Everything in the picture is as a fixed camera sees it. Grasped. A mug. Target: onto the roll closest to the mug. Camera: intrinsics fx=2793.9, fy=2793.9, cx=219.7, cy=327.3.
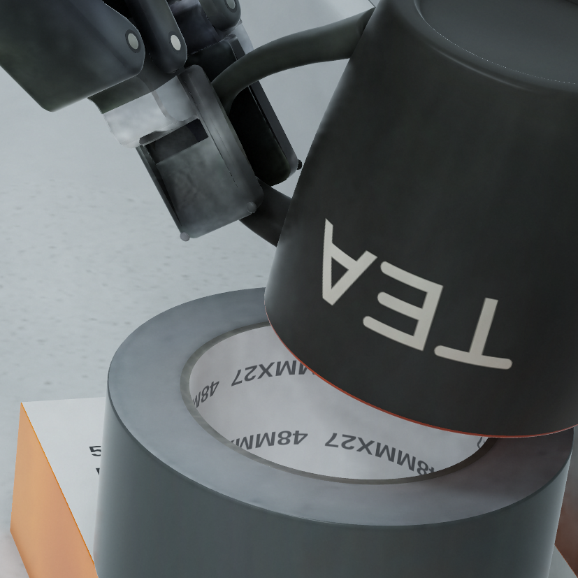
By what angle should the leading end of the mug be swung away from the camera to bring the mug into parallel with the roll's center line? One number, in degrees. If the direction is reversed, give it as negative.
-1
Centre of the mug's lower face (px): (437, 338)
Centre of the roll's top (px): (341, 396)
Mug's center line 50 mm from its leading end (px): (492, 160)
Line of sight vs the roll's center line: 61 degrees
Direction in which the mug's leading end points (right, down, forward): [-0.22, 0.84, 0.49]

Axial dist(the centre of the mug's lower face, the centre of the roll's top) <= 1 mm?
No
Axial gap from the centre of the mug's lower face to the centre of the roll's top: 18.9 mm
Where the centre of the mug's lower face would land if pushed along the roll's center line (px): (426, 404)
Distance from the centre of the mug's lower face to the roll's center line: 21.4 mm
